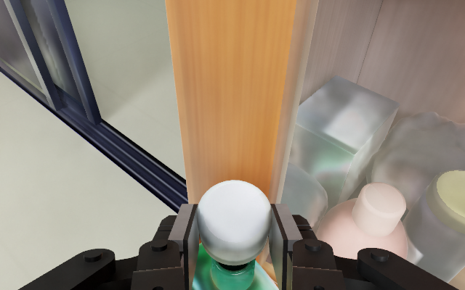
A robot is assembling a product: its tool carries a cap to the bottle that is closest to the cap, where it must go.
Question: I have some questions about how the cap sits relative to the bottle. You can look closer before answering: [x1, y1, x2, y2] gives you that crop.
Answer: [150, 130, 310, 290]
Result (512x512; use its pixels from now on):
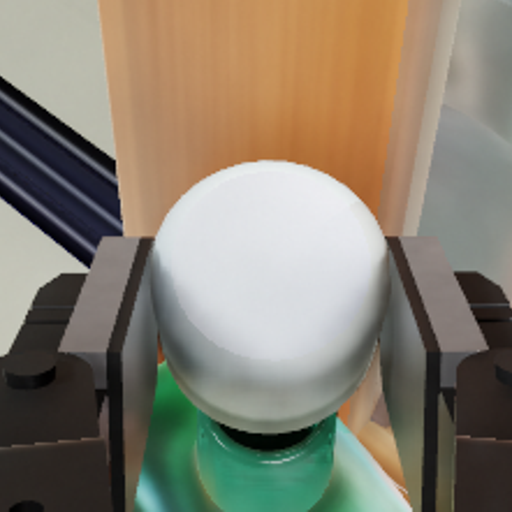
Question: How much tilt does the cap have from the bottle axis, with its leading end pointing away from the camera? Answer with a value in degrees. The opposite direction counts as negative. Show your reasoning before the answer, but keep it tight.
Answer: Leading end at (268, 323)
20 mm back along its center line: (270, 272)
If it were straight, that would be at (271, 241)
The difference has a component of 29.1 px nearer to the camera
At about 6.48 px/mm, that's 29.1 / 6.48 = 4.5 mm
Its top leans asin(4.5 / 20) = 13° that way, so its leading end points further from the camera
So: 13
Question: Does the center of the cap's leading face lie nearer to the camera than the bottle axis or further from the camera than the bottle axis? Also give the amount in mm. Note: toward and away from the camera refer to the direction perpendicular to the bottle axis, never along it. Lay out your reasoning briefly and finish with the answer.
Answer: Leading end at (268, 323), bottle at (267, 396)
Gap along the axis ≈ 21.3 mm
Pushed straight on, it lands at (265, 395)
Its miss has a component of 0.4 px further from the camera
Scale that way ≈ 5.91 px/mm
Offset = 0.4 / 5.91 = 0.1 mm
So: 0.1 mm further
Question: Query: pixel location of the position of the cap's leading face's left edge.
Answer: (160, 318)
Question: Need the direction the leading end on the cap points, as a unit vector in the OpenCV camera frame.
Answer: [-0.01, 0.52, 0.85]
